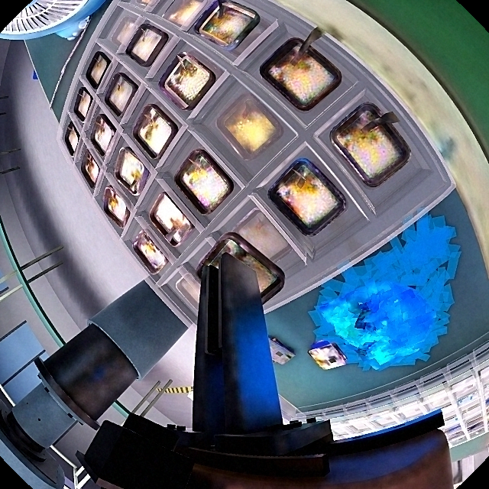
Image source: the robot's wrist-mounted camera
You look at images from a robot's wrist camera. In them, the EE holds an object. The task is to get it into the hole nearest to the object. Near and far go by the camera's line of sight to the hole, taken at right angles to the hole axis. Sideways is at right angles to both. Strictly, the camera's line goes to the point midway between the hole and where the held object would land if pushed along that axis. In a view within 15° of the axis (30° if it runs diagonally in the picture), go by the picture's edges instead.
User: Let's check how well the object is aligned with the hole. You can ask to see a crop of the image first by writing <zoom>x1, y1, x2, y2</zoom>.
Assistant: <zoom>200, 160, 380, 340</zoom>
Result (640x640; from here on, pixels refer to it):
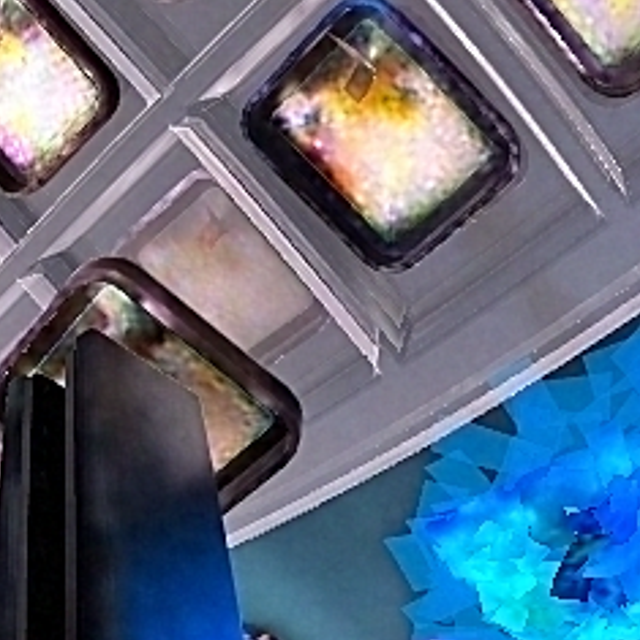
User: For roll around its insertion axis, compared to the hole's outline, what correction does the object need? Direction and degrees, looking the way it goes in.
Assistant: Clockwise 7°
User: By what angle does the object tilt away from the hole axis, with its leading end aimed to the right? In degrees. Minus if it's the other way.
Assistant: -8
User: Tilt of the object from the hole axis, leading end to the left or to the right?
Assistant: Left
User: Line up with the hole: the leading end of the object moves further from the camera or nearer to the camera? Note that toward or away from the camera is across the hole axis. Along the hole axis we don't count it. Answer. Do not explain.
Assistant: Further
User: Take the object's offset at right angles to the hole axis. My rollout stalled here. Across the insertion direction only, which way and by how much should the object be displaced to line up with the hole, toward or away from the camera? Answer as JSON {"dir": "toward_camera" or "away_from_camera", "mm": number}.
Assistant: {"dir": "away_from_camera", "mm": 4.0}
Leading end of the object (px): [146, 395]
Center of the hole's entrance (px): [194, 317]
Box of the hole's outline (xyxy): [27, 123, 383, 477]
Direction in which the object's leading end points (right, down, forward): [0.24, -0.42, 0.87]
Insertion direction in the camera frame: [0.40, -0.39, 0.83]
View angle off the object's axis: 36 degrees
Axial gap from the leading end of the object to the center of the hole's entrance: 35.0 mm
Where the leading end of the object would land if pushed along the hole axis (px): [215, 314]
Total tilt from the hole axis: 10 degrees
